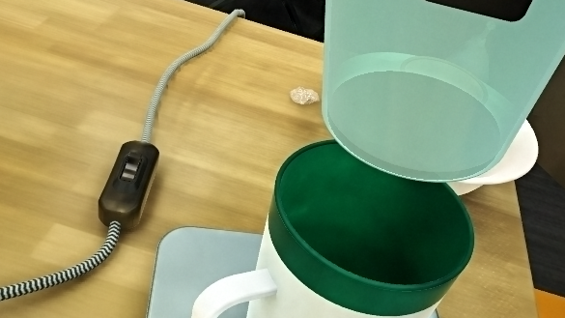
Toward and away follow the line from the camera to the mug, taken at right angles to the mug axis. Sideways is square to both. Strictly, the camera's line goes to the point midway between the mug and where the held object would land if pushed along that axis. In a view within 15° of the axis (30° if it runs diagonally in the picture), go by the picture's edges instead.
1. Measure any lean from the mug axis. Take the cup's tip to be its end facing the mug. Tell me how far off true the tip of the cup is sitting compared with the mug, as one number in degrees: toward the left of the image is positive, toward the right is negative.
-7°
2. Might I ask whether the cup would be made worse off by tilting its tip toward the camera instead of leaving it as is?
No
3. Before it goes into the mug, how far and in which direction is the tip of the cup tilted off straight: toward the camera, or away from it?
3° away from the camera
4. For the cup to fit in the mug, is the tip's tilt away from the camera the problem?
Yes
